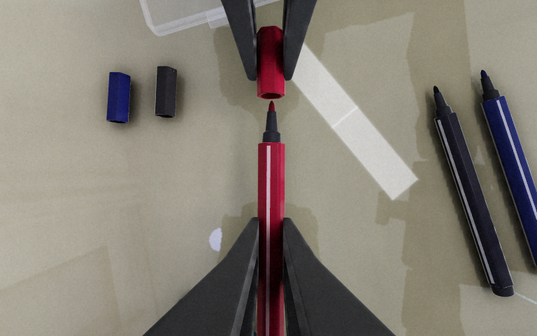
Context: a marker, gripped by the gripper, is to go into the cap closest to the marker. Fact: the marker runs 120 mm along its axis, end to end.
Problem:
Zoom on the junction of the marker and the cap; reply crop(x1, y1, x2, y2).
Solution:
crop(200, 70, 320, 190)
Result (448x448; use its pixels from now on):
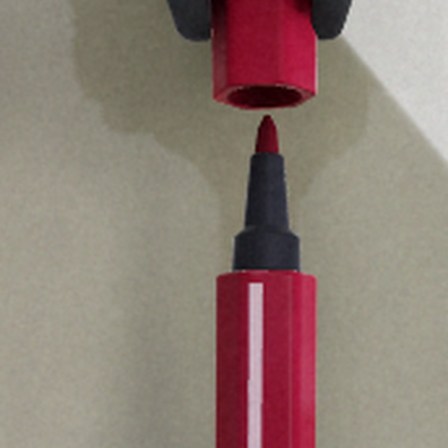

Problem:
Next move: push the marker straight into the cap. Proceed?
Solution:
Yes. It's lined up and straight, so guide it straight in.

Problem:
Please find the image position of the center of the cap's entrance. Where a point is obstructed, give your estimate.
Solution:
(264, 97)

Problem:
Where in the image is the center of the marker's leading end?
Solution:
(267, 114)

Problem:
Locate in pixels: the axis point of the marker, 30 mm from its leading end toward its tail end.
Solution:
(265, 389)

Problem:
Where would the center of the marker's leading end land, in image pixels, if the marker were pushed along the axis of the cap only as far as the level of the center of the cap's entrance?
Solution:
(267, 96)
